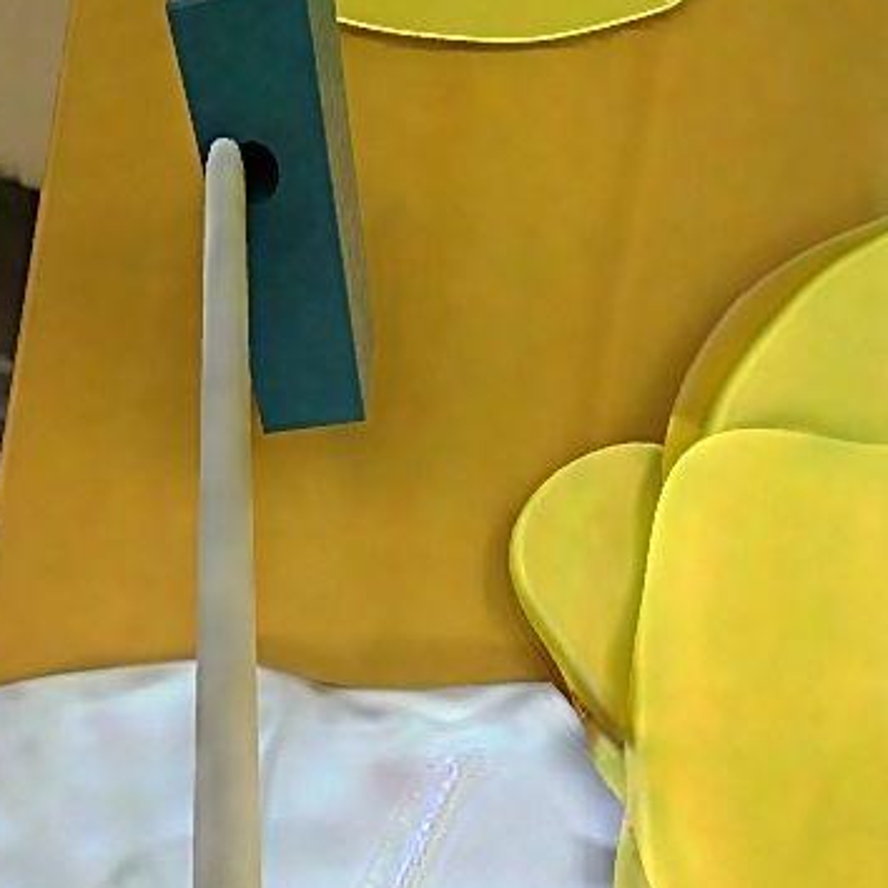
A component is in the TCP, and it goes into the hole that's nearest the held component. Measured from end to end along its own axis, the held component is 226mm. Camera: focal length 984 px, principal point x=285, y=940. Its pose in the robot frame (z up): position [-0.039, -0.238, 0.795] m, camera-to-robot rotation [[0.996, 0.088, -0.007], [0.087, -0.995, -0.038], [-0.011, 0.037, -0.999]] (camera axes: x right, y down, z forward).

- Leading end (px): x=225, y=148
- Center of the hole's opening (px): x=252, y=173
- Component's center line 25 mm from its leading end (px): x=225, y=296
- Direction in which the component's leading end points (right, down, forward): [-0.02, -0.96, 0.27]
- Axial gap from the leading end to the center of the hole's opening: 6 mm
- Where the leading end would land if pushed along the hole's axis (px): x=231, y=127
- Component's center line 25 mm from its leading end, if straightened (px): x=196, y=245

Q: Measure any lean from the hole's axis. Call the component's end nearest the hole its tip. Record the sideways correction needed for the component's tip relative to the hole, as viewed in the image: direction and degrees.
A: Right, 11°

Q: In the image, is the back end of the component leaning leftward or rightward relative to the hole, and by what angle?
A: Rightward, 11°

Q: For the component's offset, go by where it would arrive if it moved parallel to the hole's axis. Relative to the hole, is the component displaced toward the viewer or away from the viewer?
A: Toward the viewer

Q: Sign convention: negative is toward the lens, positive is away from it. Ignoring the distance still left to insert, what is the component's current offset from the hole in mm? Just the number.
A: -4

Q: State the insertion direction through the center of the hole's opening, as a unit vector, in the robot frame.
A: [0.02, 0.85, -0.53]

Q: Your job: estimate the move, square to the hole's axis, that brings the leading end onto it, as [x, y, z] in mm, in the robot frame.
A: [2.9, -2.8, -4.3]

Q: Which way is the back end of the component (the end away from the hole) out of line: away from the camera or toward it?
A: Away from the camera

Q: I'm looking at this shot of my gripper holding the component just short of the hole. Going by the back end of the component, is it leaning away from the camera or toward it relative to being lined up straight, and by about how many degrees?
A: Away from the camera, 11°
